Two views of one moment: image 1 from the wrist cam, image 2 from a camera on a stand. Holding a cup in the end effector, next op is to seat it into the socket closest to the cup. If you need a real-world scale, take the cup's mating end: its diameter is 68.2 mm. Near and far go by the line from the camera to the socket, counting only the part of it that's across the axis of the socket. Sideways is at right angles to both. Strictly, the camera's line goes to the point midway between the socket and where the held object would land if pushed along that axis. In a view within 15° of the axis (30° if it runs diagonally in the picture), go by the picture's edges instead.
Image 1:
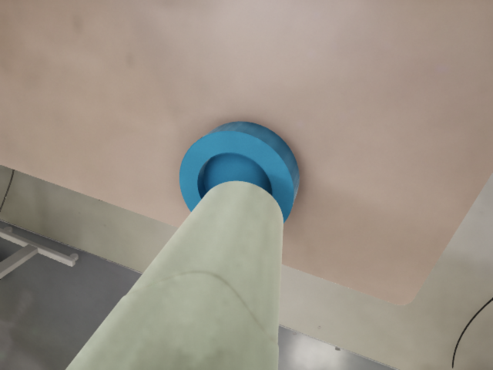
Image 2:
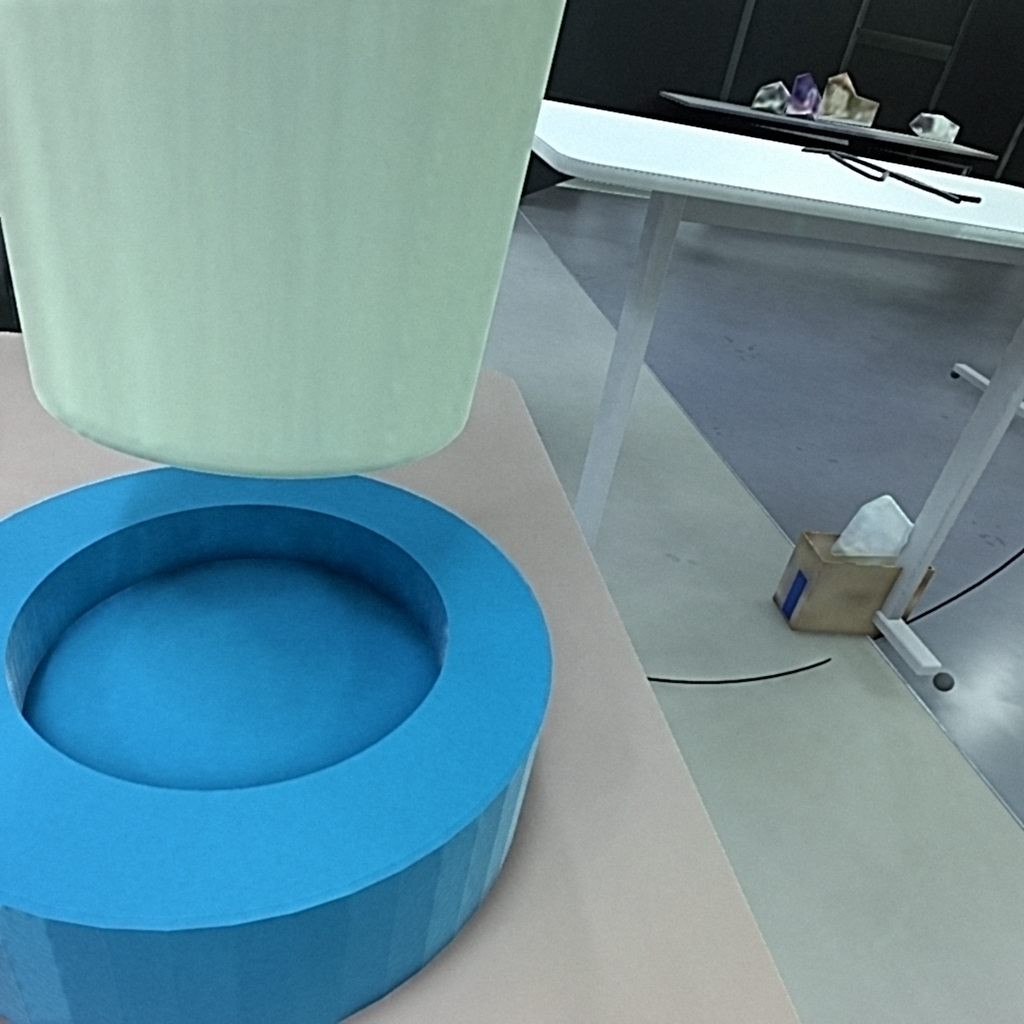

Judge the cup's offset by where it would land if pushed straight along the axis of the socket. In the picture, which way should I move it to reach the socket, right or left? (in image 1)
left

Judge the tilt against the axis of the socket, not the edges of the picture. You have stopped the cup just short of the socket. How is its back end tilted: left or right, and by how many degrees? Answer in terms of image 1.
Right, 6°

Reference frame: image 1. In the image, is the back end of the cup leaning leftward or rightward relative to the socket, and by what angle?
Rightward, 6°
